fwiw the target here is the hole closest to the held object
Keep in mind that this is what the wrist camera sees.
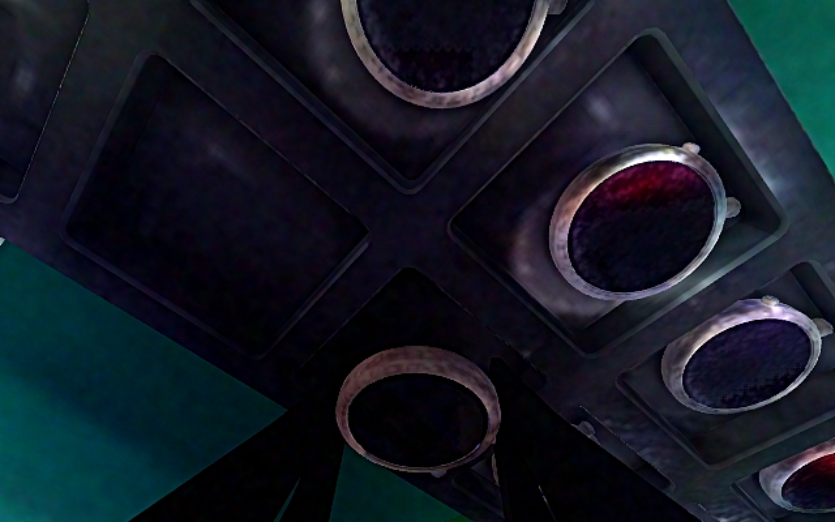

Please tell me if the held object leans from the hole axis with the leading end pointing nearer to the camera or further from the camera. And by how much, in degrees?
2° nearer
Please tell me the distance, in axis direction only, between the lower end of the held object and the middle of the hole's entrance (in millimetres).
12.9
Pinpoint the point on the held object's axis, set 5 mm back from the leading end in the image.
(417, 416)
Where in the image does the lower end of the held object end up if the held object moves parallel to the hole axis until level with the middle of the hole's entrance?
(419, 369)
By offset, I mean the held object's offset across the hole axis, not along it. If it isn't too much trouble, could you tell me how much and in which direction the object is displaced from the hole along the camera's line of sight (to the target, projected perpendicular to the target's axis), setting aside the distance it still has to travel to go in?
5.7 mm toward the camera
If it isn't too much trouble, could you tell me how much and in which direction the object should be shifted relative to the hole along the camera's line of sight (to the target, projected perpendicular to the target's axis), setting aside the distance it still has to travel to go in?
5.7 mm away from the camera
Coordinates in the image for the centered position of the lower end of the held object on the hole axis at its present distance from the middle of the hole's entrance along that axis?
(418, 415)
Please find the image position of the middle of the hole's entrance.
(419, 382)
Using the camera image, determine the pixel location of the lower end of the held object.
(418, 401)
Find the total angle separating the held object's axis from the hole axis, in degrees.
2
